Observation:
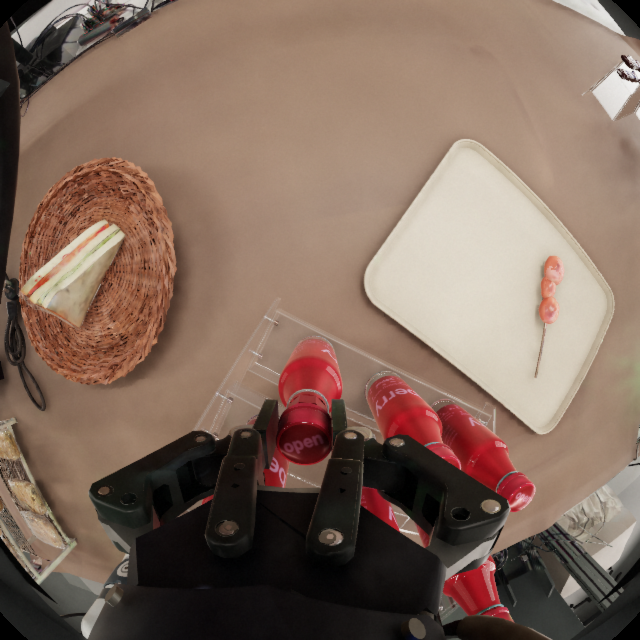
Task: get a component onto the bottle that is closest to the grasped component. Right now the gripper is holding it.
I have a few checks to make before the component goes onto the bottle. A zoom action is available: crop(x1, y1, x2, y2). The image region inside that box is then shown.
crop(250, 380, 350, 480)
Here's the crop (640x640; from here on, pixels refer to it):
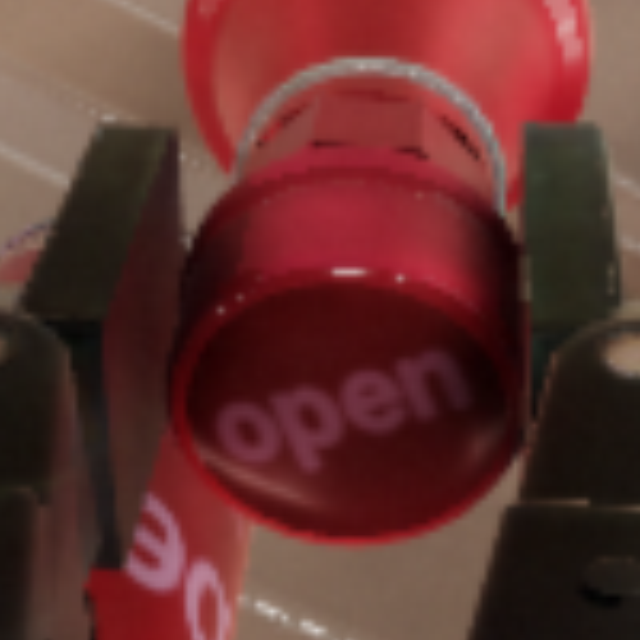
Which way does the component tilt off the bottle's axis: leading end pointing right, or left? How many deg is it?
1.1 deg left
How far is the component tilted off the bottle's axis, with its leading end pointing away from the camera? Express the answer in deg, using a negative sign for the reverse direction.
-7.3
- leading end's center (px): (356, 297)
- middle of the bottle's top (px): (358, 264)
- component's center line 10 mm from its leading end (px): (350, 363)
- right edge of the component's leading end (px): (529, 316)
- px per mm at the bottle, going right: 11.6
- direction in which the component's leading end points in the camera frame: [0.00, -0.20, 0.98]
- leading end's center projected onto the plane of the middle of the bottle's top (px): (359, 271)
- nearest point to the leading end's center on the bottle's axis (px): (354, 290)
